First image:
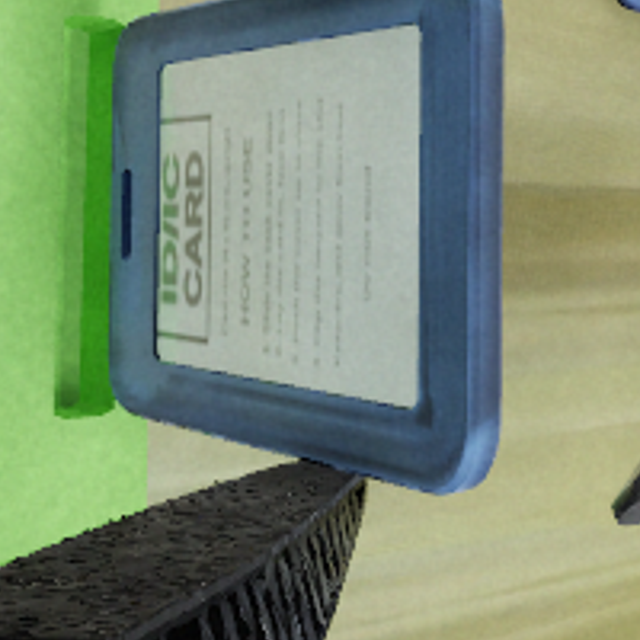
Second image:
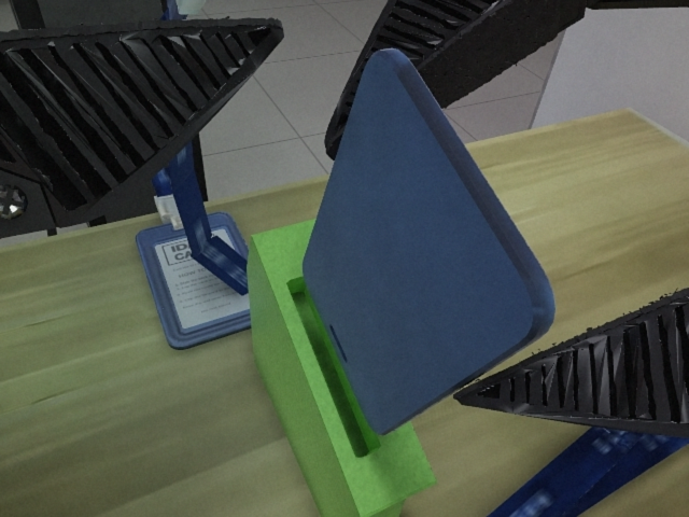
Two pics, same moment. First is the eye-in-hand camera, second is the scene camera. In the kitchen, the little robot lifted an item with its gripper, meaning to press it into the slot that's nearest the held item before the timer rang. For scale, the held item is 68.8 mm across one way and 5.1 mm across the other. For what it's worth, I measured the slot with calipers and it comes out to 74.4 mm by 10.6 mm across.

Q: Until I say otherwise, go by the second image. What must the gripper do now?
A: It's lined up and straight, so guide it straight in.
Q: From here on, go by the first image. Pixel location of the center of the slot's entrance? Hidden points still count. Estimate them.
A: (89, 215)
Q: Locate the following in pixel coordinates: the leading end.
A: (123, 214)
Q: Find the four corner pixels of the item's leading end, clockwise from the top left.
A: (110, 44), (140, 46), (135, 383), (105, 386)
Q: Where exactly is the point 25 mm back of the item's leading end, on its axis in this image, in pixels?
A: (184, 215)
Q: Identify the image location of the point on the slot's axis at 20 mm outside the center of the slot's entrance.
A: (135, 213)
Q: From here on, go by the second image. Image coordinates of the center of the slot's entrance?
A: (331, 360)
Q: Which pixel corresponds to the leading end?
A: (340, 348)
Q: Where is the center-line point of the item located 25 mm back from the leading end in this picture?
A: (356, 323)
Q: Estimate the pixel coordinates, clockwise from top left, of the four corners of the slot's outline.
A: (285, 281), (309, 274), (382, 448), (356, 459)
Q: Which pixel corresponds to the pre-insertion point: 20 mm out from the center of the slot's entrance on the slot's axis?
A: (342, 344)
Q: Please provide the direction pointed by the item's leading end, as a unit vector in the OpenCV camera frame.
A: [-0.21, 0.47, 0.86]
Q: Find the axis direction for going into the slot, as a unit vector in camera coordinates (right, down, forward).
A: [-0.22, 0.45, 0.87]
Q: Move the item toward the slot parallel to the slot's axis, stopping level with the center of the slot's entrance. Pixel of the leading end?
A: (331, 359)
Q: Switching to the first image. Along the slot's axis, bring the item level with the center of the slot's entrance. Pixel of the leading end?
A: (88, 215)
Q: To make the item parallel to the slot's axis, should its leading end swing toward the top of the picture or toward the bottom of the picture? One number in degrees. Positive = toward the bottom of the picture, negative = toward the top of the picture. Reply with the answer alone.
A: 1
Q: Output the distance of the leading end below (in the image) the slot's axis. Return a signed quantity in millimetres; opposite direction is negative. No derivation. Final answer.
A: 0.1
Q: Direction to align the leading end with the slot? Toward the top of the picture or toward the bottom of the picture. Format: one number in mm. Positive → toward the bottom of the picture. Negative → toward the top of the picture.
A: -0.1
